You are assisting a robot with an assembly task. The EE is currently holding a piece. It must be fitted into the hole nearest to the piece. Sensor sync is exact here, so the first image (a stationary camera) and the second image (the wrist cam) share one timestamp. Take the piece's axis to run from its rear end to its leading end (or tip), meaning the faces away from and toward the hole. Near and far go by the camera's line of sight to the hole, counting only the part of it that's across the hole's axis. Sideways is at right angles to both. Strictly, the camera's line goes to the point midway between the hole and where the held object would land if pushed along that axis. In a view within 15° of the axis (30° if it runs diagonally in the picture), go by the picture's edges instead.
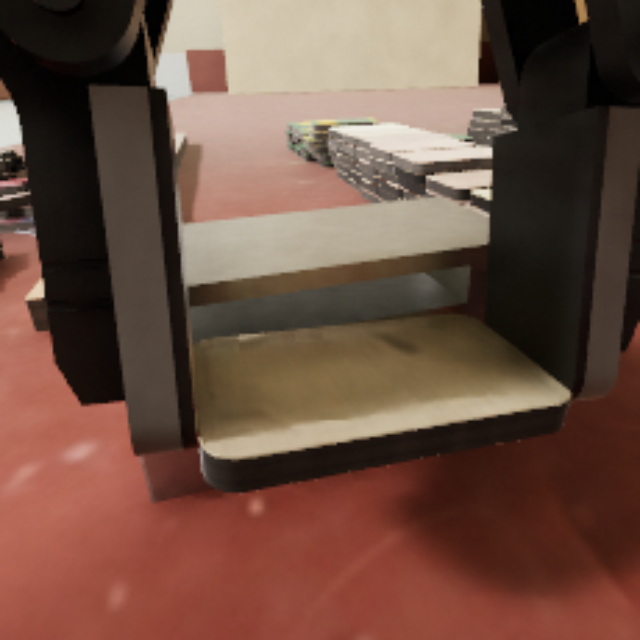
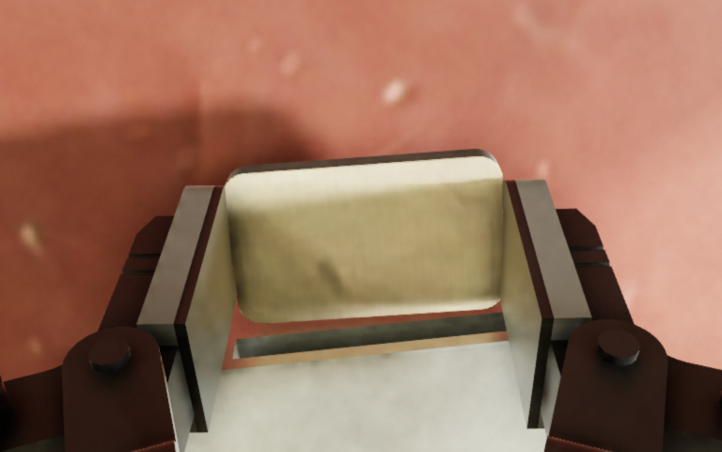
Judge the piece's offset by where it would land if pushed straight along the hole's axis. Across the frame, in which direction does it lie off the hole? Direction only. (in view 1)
left

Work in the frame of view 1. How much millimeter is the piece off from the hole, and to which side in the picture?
2.6 mm to the left

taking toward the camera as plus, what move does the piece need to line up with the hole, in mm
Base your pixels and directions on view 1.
+3.9 mm

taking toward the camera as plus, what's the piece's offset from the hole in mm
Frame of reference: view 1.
-3.9 mm

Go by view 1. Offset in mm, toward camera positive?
-3.9 mm

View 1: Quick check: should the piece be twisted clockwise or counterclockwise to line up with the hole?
counterclockwise

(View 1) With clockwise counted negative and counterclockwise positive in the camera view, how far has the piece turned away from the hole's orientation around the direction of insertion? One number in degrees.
-4°
